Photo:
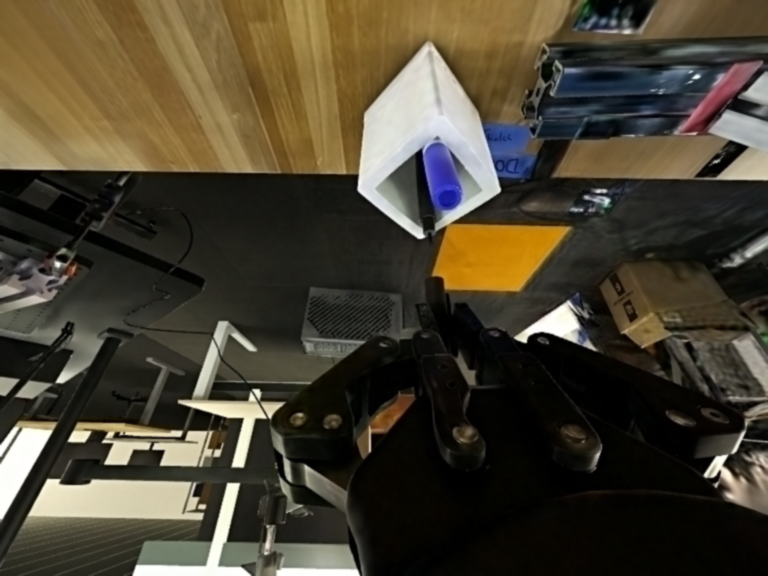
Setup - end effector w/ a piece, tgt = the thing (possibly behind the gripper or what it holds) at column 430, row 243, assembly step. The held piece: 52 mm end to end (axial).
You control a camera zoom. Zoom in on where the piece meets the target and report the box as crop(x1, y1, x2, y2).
crop(380, 210, 500, 330)
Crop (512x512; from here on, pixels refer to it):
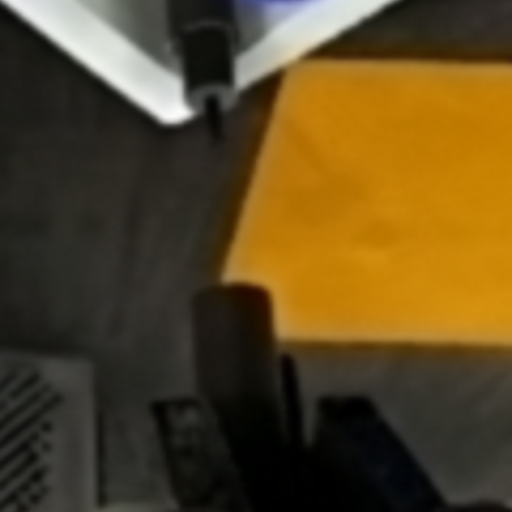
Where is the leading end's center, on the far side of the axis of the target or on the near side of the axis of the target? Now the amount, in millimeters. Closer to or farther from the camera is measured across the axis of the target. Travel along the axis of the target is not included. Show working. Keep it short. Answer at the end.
Leading end at (229, 299), target at (216, 145)
Gap along the axis ≈ 30.1 mm
Pushed straight on, it lands at (215, 145)
Its miss has a component of 0.7 px to the far side
Scale that way ≈ 3.99 px/mm
Offset = 0.7 / 3.99 = 0.2 mm
Answer: 0.2 mm to the far side
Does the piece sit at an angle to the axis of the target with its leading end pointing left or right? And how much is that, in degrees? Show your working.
Leading end at (229, 299)
30 mm back along its center line: (248, 493)
If it were straight, that would be at (246, 481)
The difference has a component of 1.2 px right
At about 7.31 px/mm, that's 1.2 / 7.31 = 0.2 mm
Its back end leans asin(0.2 / 30) = 0° that way
Answer: 0 deg
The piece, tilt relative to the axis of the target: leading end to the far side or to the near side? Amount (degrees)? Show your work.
If it were straight, the piece would be seen about 57° from end-on
It's seen about 66° from end-on
Its back end leans 66 - 57 = 9° to the far side, so its leading end points to the near side
Answer: 9 deg to the near side
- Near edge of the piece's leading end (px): (228, 282)
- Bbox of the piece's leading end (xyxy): [188, 281, 271, 315]
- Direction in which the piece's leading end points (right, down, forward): [-0.02, -0.92, 0.39]
